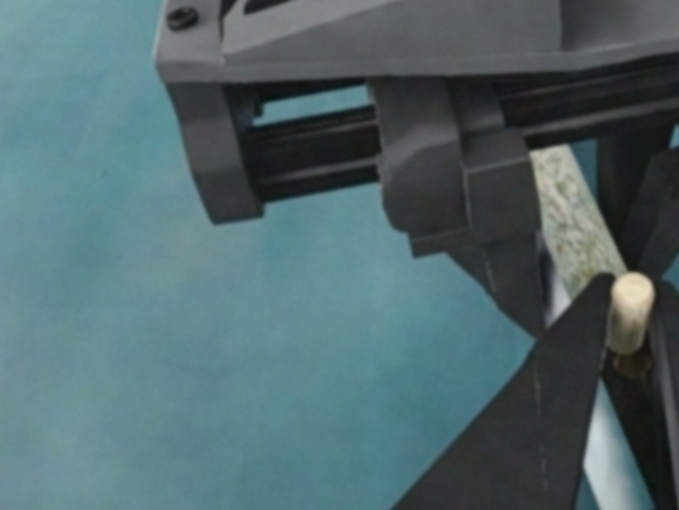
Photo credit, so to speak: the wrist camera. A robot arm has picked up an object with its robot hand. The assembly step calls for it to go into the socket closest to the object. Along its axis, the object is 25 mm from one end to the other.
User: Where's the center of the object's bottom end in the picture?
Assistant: (622, 341)

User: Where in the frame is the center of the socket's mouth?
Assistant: (632, 361)

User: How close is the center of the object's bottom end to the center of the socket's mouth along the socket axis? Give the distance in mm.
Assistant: 1.5 mm

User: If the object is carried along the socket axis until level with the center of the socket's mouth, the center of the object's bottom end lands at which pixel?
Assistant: (622, 345)

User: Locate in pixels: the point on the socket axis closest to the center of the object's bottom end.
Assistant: (633, 358)

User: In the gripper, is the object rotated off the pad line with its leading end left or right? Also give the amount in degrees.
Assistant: 0°

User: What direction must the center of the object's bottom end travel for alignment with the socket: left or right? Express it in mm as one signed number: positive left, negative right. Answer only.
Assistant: -2.9

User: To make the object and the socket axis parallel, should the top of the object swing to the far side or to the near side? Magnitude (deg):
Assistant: 7° to the far side

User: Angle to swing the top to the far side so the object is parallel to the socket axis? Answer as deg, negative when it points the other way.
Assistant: 7

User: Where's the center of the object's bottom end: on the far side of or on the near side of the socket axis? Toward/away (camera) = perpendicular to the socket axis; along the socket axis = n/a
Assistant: far side

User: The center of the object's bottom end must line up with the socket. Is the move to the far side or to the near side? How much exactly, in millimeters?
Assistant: 3.8 mm to the near side

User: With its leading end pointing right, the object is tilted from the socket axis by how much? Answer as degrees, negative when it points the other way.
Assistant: -1
